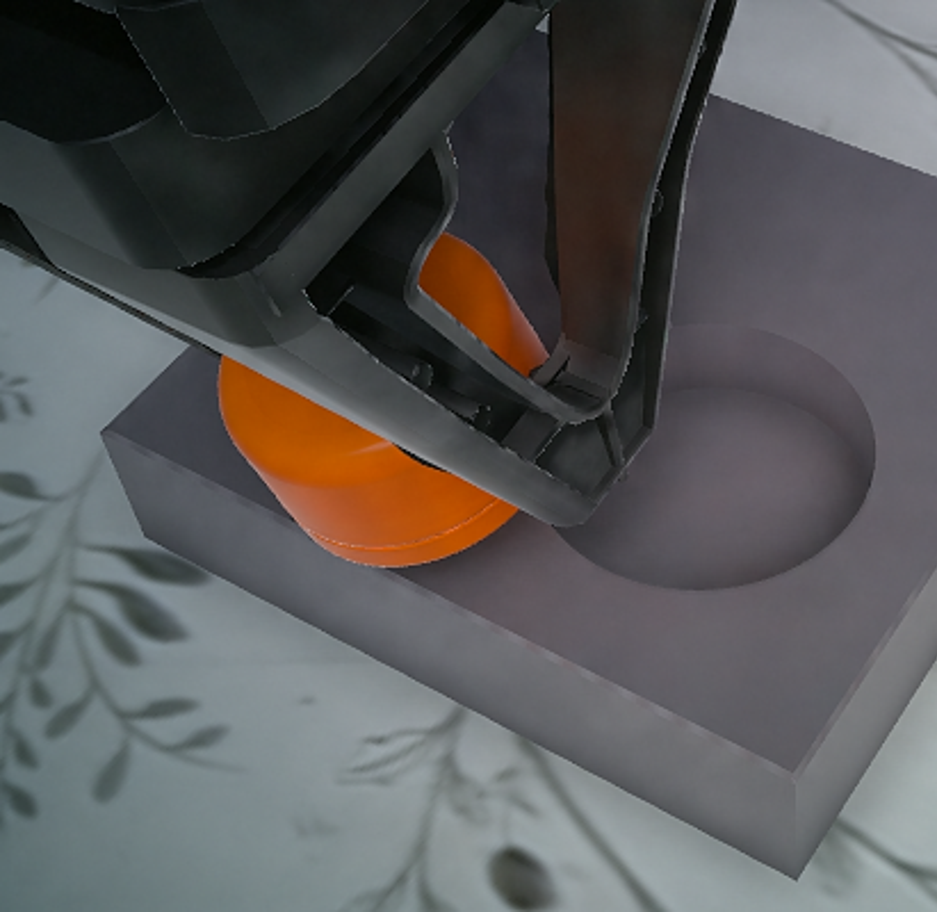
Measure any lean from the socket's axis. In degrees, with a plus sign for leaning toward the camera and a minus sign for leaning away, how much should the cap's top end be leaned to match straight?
-5°
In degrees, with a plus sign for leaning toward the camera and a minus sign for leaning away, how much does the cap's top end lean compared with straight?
+5°
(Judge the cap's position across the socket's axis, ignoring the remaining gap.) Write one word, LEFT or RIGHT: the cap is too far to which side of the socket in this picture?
LEFT
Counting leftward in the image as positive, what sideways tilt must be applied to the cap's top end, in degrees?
-14°
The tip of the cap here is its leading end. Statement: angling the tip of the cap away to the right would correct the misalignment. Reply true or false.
false
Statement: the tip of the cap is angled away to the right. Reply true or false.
true
